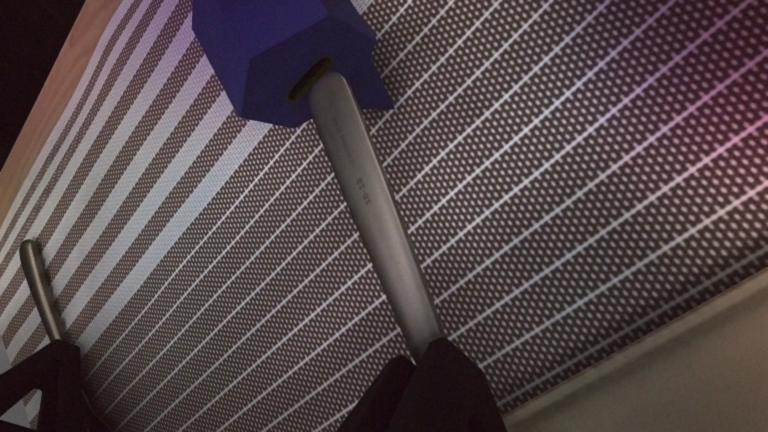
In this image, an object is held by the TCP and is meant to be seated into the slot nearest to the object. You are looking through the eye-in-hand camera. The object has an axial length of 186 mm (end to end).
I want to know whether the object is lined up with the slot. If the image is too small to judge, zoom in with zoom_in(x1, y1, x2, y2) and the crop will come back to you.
zoom_in(150, 0, 520, 370)
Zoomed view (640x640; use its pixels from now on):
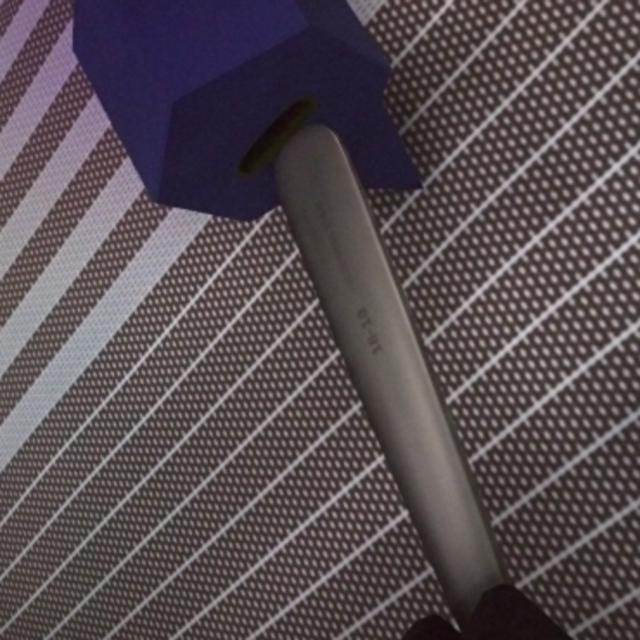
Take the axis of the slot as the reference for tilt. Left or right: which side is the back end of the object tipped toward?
Left
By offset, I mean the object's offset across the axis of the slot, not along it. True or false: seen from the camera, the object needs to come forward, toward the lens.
False
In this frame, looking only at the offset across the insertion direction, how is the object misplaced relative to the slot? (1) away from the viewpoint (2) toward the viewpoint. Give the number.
2
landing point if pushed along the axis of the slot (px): (274, 99)
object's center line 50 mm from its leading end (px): (421, 442)
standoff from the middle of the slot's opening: 7.2 mm
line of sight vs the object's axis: 55 degrees
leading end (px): (296, 135)
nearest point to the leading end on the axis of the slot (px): (295, 171)
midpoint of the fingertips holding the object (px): (495, 626)
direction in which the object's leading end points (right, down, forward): [-0.36, -0.88, 0.29]
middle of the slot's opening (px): (275, 137)
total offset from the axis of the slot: 8.7 mm
